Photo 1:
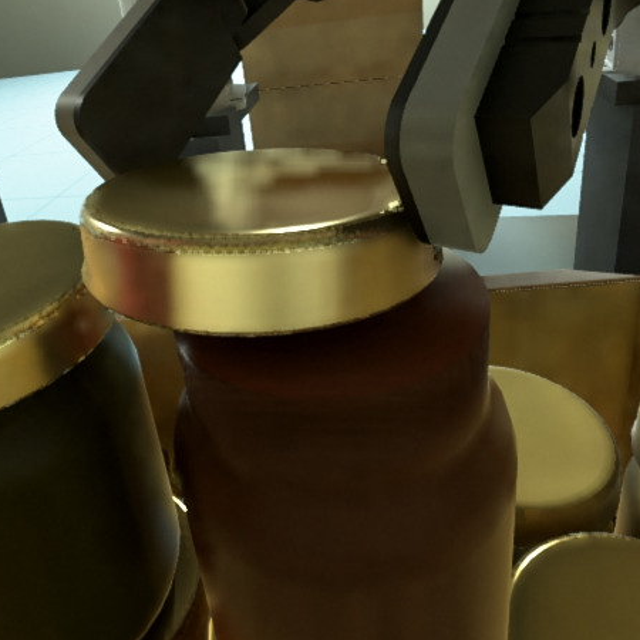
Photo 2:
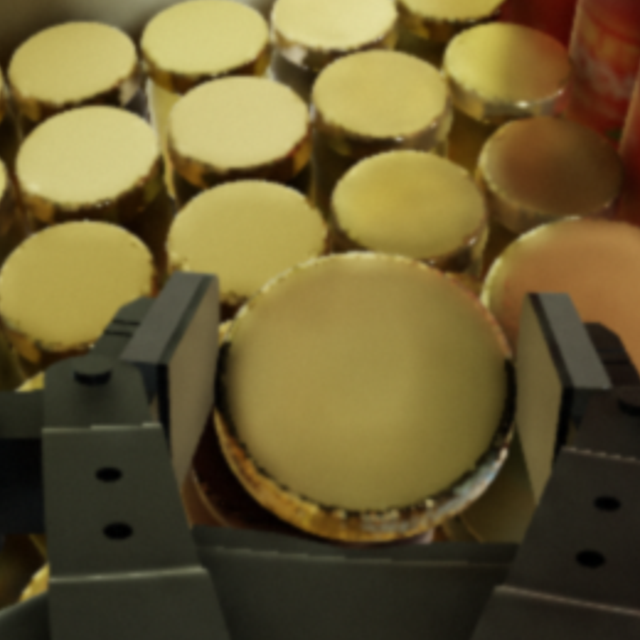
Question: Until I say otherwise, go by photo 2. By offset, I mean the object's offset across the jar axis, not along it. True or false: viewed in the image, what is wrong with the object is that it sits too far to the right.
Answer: True
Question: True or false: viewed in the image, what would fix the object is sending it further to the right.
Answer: False
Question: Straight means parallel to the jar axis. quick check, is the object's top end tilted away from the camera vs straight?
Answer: no
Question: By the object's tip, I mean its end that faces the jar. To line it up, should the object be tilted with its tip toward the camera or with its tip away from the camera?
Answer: Tilt it 7° with its tip toward the camera.
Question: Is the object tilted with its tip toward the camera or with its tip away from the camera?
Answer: It's tilted 7° with its tip away from the camera.
